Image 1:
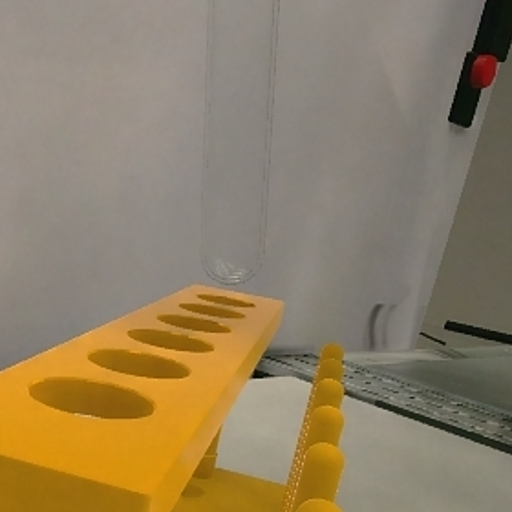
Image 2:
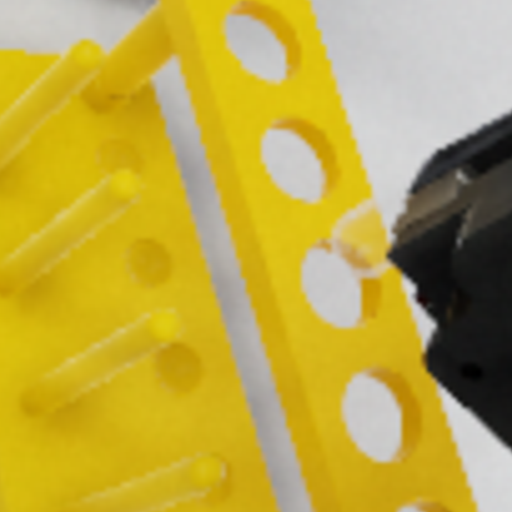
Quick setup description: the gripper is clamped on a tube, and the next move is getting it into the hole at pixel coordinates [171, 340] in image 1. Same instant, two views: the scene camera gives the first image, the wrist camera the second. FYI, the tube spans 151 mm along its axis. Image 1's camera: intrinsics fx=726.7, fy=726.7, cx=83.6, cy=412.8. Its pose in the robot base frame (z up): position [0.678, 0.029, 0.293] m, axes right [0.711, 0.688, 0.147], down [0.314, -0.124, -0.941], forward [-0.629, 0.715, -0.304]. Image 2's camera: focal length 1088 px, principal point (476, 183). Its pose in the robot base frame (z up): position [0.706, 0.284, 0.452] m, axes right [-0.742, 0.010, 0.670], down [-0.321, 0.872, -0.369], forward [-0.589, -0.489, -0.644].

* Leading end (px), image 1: (230, 284)
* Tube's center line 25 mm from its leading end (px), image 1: (235, 174)
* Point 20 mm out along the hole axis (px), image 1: (185, 261)
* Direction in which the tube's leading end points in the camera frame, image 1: [0.02, 0.95, 0.32]
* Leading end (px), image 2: (342, 256)
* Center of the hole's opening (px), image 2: (342, 282)
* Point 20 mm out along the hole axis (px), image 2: (395, 255)
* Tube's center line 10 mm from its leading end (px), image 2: (373, 237)
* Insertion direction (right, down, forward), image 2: [-0.67, 0.37, 0.64]
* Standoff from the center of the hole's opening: 17 mm
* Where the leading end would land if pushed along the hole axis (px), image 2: (298, 280)
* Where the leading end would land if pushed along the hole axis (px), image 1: (216, 351)
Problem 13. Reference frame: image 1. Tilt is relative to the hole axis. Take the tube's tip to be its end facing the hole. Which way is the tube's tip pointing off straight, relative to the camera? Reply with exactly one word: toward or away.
away
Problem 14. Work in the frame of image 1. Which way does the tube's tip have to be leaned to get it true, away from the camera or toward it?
Toward
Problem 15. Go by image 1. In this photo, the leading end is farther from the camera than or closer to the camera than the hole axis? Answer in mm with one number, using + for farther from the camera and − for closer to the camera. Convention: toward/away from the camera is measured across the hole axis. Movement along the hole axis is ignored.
-4
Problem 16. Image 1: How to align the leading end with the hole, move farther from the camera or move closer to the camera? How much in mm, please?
4 mm farther
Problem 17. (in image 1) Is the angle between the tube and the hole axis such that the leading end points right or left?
Right
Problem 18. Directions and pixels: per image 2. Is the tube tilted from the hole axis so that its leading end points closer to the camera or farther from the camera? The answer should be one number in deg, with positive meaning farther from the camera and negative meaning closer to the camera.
-9
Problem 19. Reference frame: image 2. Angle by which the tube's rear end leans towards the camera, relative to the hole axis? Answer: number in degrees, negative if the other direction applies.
-9
